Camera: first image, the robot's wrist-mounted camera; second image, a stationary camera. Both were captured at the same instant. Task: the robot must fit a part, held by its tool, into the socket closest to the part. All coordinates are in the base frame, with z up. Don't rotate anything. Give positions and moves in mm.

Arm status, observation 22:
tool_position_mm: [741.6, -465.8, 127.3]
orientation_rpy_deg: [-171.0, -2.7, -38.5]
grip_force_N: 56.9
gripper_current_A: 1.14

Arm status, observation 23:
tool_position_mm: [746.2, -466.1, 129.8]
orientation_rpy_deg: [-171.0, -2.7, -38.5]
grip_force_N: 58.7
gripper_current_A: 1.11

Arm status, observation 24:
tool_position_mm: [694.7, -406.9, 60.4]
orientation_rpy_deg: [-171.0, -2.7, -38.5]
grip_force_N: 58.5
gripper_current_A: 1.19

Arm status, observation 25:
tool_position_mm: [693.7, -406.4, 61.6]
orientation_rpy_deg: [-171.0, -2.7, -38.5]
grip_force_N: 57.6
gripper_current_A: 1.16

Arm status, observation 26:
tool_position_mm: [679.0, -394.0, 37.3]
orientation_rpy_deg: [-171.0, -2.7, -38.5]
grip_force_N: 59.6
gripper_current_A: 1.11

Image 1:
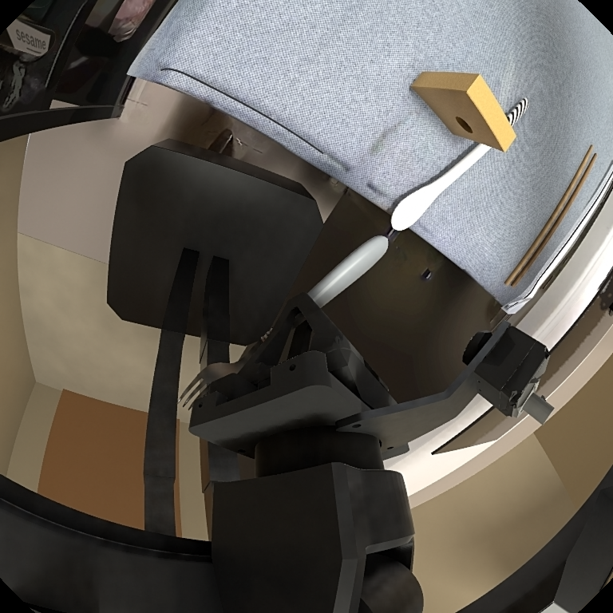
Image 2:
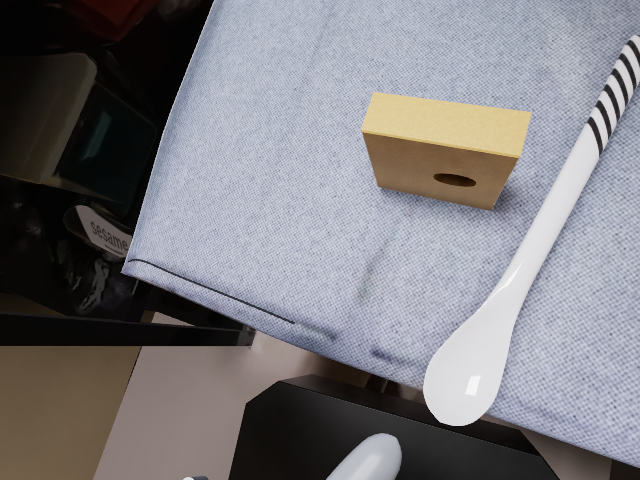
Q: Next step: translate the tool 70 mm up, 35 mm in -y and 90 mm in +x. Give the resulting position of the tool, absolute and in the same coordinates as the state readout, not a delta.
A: [769.0, -429.0, 107.3]
